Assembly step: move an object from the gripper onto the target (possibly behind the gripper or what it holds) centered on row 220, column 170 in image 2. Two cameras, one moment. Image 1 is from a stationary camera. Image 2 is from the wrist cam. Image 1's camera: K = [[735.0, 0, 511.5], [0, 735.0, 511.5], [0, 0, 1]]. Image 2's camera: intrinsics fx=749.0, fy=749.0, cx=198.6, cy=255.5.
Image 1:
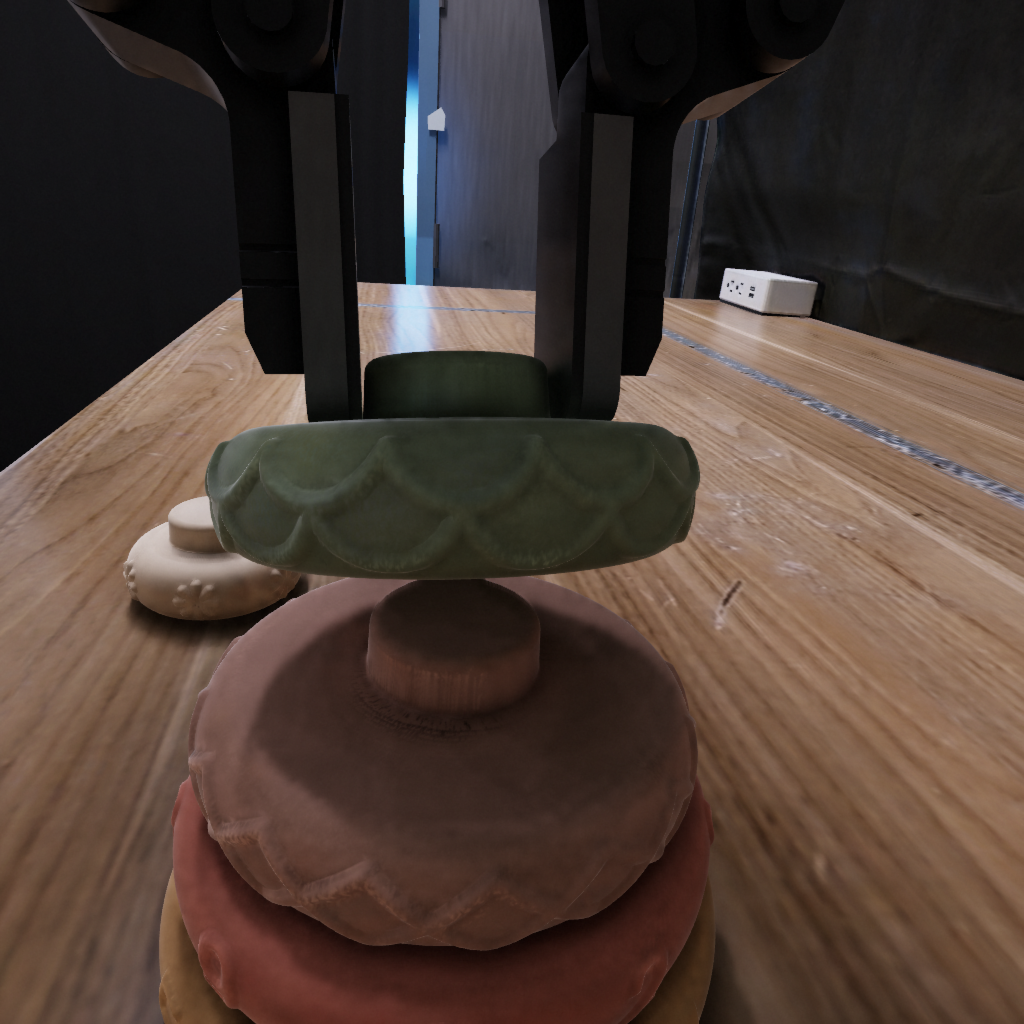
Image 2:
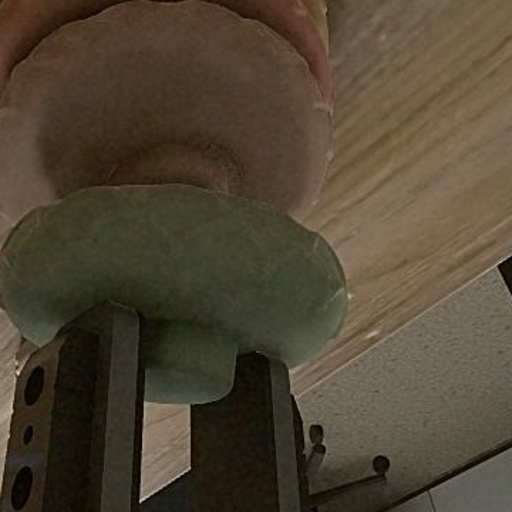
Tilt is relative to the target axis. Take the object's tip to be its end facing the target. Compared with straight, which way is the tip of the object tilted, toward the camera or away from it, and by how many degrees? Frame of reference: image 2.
Toward the camera, 15°

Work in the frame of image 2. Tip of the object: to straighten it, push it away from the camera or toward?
Away

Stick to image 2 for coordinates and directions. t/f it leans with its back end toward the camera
false

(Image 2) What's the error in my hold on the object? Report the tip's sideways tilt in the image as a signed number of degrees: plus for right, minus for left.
12°

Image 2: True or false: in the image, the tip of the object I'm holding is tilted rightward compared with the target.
True
